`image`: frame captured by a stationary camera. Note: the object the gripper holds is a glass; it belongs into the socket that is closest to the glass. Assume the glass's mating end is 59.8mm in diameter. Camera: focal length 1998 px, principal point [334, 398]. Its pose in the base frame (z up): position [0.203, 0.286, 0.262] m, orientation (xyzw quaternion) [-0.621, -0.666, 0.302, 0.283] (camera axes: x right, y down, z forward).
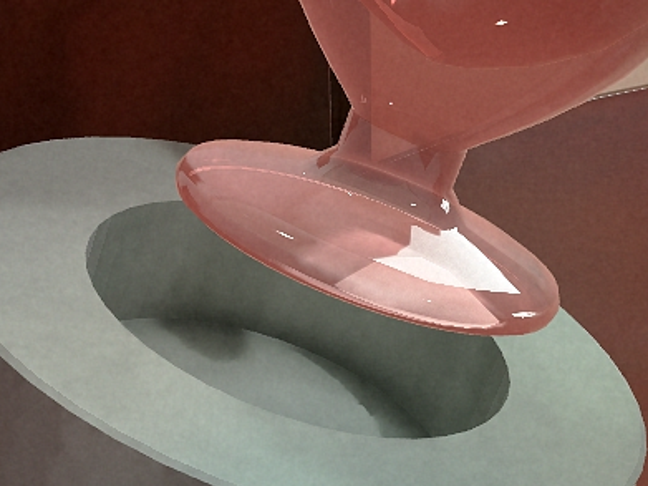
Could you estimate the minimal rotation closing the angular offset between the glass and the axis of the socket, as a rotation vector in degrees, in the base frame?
[1, 7, -2]

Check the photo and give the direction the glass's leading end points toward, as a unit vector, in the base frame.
[0.34, -0.31, -0.89]

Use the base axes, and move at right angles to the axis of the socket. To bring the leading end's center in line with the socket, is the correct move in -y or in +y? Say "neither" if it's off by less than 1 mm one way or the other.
-y

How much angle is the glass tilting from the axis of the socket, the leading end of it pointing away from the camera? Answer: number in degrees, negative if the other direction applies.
-7

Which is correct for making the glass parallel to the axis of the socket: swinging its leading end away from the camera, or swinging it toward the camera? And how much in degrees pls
7° away

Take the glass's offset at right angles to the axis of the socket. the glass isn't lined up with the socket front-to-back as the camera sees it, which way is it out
back, away from the camera

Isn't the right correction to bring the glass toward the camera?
Yes
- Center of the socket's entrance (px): [301, 311]
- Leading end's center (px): [363, 249]
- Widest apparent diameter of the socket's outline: 447 px
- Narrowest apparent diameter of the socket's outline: 190 px
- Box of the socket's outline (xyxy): [86, 201, 509, 438]
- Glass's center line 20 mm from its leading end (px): [410, 124]
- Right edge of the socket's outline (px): [509, 389]
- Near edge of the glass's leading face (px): [343, 307]
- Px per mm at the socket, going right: 7.0
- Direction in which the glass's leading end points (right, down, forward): [-0.33, 0.88, 0.35]
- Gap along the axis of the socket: 5.8 mm
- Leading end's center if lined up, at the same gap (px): [314, 276]
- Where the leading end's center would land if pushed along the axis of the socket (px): [351, 283]
